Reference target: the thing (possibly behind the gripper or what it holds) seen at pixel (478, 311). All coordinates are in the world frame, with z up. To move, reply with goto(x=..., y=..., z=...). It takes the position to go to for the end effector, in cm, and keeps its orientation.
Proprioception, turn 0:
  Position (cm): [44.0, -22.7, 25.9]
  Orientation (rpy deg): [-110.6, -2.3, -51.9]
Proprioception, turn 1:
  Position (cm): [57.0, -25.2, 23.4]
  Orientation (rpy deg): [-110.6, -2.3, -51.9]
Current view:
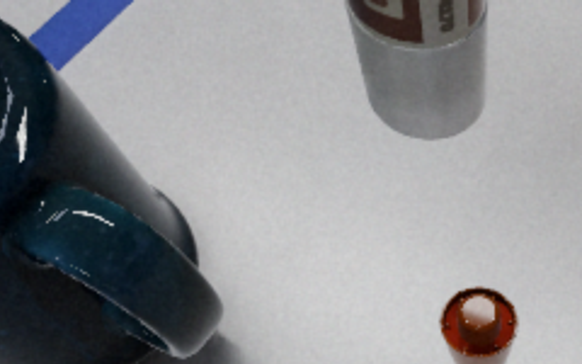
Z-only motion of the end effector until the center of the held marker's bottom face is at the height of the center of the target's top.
goto(x=57.0, y=-25.2, z=17.7)
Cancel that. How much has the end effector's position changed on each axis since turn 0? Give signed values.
[13.0, -2.5, -2.5]
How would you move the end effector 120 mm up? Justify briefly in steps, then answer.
Now at [57.0, -25.2, 23.4]
Move by [0.0, 0.0, 12.0]
x: 57.0 + 0.0 = 57.0
y: -25.2 + 0.0 = -25.2
z: 23.4 + 12.0 = 35.4
Answer: goto(x=57.0, y=-25.2, z=35.4)
